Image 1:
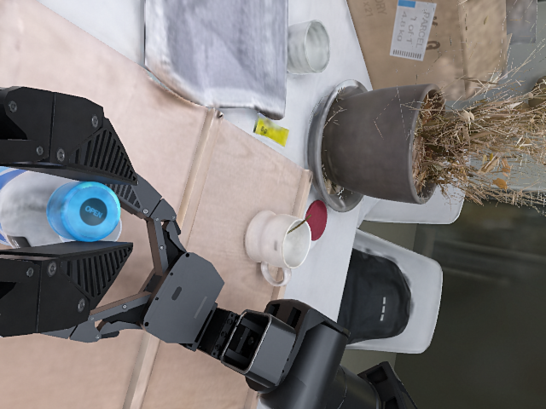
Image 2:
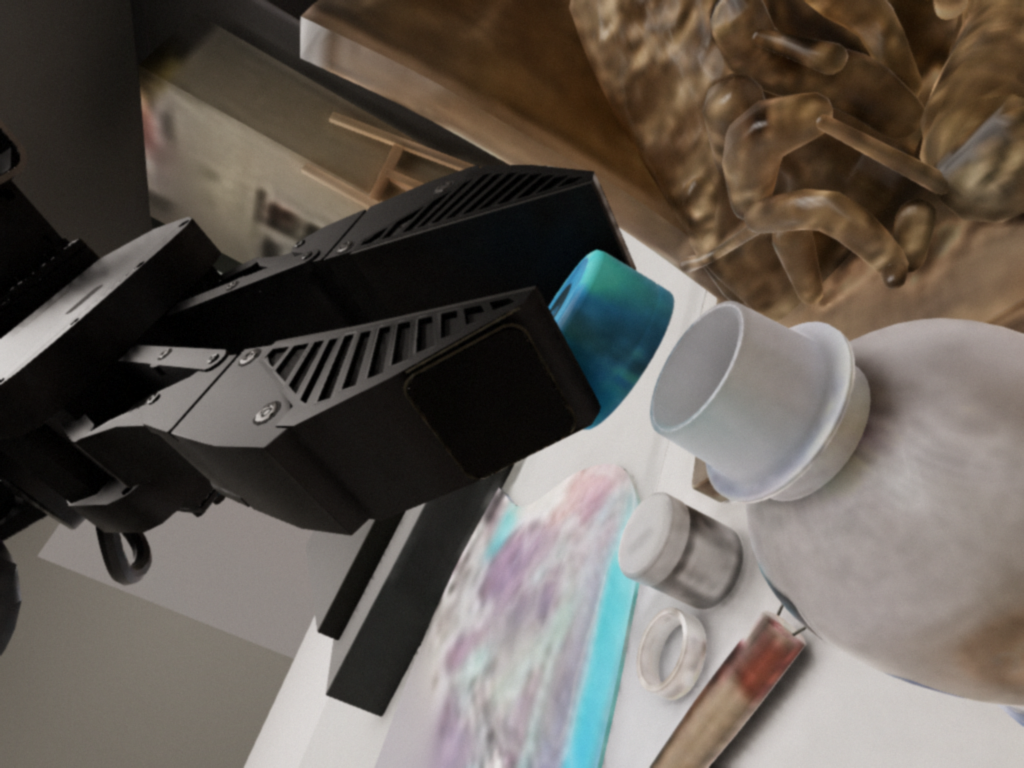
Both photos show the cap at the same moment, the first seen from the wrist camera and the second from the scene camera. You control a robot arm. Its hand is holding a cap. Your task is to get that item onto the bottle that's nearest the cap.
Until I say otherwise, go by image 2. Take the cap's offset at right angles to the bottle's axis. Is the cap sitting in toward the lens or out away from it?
out
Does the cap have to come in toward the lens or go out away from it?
in
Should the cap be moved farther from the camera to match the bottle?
No
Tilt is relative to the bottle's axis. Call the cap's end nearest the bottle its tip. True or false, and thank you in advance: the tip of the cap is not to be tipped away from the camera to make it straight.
False
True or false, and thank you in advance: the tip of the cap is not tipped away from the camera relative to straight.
True
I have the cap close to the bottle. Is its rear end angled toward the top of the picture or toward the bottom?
Top
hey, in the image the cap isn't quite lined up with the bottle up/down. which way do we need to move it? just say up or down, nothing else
up
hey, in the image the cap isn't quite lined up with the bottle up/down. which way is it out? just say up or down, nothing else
down
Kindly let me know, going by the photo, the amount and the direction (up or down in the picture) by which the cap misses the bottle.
Down, 5.0 mm
